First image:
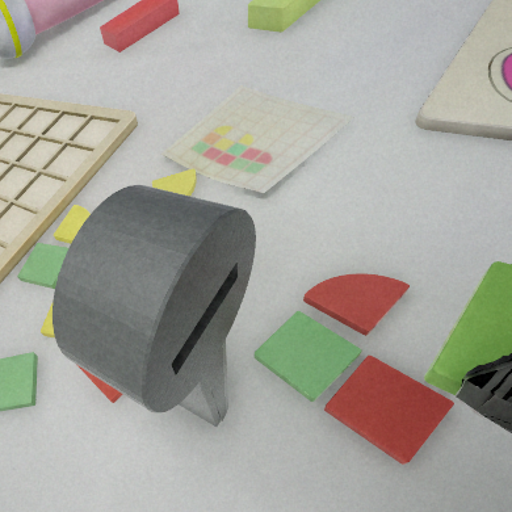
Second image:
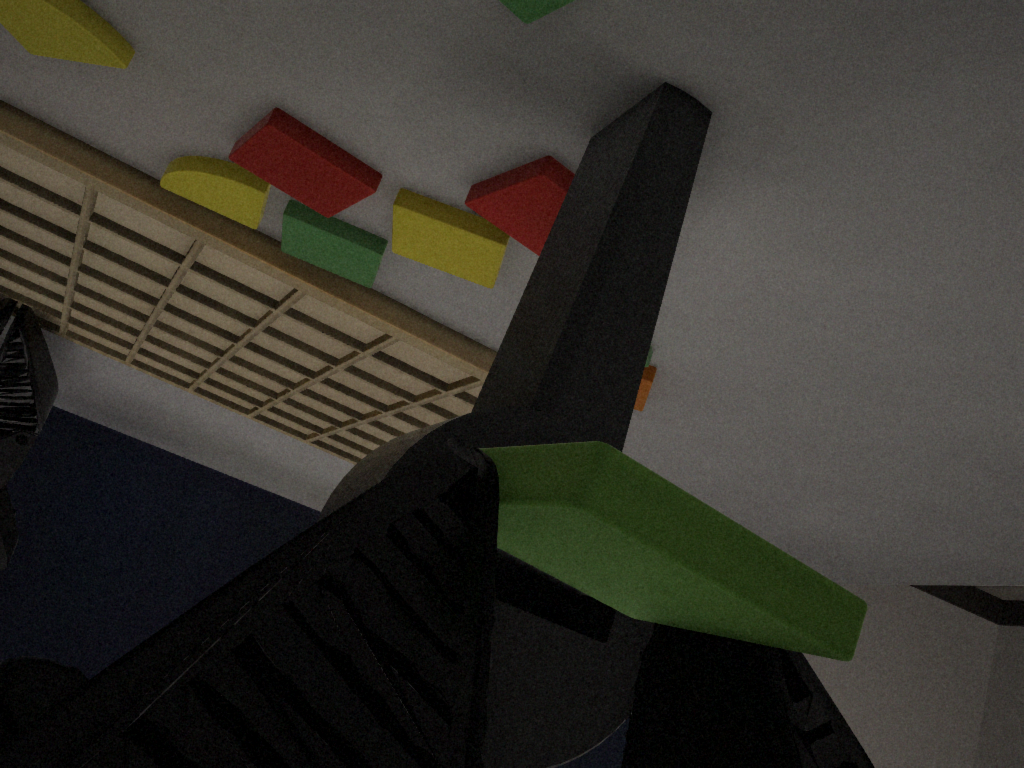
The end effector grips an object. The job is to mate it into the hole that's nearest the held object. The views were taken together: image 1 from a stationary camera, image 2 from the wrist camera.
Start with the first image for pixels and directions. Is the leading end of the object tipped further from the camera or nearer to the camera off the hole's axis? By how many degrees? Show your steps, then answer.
If it were straight, the object would be seen about 98° from end-on
It's seen about 94° from end-on
Its back end leans 98 - 94 = 4° nearer to the camera, so its leading end points further from the camera
Final answer: 4 degrees further
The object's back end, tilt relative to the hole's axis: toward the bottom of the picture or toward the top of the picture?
down
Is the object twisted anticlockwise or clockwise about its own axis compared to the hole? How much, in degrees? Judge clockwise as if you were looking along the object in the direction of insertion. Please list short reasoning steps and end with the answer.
Across its leading end, its midline runs from (426, 375) to (488, 267)
Matched to the hole, that would run from (424, 377) to (490, 264)
So it's rolled about 3° clockwise
Final answer: 3 degrees clockwise
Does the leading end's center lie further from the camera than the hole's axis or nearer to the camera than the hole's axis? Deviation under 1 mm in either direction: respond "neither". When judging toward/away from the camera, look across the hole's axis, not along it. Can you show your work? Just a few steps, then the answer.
The first image: leading end at (459, 318), hole at (206, 317)
The second image: leading end at (534, 539), hole at (526, 585)
Let g be the gap along the axis, d the offset away from the first image's camera, and s the offset downward in the first image
s ≈ -15.5 mm
In the first image it looks 36.4 mm out along the axis: 0.96 g + 0.29 d + 0.03 s = 36.4
In the second image it looks -3.9 mm across the axis (down is positive): -0.97 d - 0.24 s = -3.9
Solving: g = 36.0 mm, d = 7.9 mm
Final answer: further
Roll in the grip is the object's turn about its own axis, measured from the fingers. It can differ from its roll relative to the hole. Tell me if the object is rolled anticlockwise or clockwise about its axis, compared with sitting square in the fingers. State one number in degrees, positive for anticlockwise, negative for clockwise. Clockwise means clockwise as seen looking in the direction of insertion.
0
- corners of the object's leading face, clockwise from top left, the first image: (495, 258), (431, 369), (421, 381), (482, 274)
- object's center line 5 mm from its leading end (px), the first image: (499, 332)
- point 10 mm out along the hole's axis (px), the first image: (254, 338)
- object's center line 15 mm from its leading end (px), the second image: (639, 549)
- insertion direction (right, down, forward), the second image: [-0.42, 0.15, 0.90]
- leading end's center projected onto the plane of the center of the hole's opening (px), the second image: (399, 541)
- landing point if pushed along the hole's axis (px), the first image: (246, 253)
